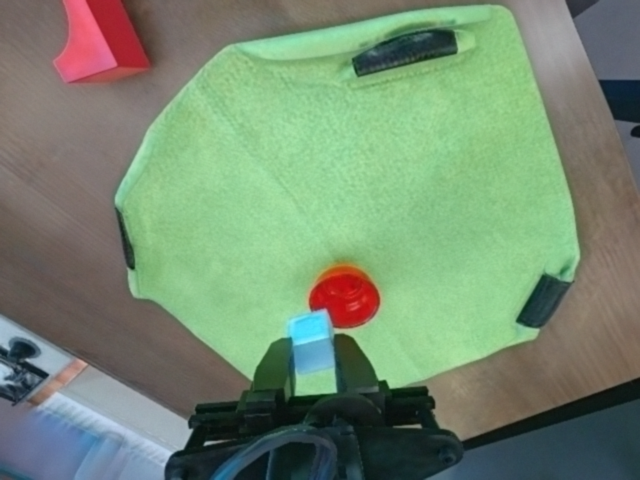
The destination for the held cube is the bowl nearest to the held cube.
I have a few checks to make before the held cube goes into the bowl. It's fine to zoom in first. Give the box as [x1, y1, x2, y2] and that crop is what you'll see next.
[180, 210, 420, 450]
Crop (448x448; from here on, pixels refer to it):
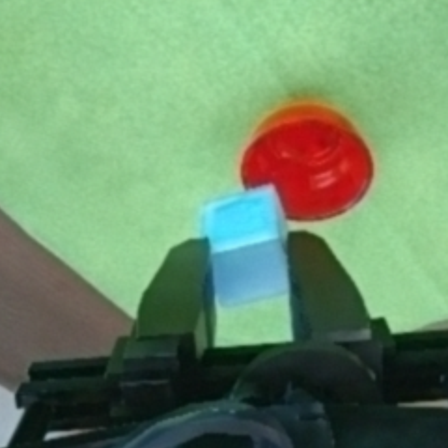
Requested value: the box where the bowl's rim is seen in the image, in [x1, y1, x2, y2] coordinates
[247, 125, 367, 217]
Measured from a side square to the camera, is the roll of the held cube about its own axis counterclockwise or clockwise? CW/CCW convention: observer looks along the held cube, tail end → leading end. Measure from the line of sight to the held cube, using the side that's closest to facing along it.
Counterclockwise
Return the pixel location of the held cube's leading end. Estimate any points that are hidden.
[247, 218]
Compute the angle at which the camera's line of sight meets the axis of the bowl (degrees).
41
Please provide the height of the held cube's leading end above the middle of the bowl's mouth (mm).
19.3
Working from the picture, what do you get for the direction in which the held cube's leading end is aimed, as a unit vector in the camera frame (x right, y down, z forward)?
[-0.05, -0.44, 0.90]
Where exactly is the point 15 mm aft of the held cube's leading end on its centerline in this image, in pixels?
[248, 252]
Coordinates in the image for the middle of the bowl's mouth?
[306, 173]
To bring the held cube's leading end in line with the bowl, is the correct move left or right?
Right
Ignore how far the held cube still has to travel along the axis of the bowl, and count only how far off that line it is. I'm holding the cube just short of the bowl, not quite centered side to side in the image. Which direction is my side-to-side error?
Leftward.
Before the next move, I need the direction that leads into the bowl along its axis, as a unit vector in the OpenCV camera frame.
[0.03, -0.48, 0.87]
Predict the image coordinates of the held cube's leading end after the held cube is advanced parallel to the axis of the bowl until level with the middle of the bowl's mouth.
[250, 178]
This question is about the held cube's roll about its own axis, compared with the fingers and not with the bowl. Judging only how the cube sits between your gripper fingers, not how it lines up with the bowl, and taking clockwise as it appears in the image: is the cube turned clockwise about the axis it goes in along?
No
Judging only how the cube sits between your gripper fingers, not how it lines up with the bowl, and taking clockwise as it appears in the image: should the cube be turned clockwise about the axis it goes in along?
Yes
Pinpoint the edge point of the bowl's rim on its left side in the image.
[247, 173]
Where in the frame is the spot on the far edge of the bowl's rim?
[305, 217]
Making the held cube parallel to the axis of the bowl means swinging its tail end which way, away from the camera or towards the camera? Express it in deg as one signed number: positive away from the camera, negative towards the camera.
3
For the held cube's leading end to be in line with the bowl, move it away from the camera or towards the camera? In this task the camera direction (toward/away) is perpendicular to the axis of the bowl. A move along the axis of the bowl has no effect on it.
Towards
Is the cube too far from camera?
Yes
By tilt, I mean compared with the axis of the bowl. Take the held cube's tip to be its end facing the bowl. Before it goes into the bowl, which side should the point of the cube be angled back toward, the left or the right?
It should be angled back toward the right.
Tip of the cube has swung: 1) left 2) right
1
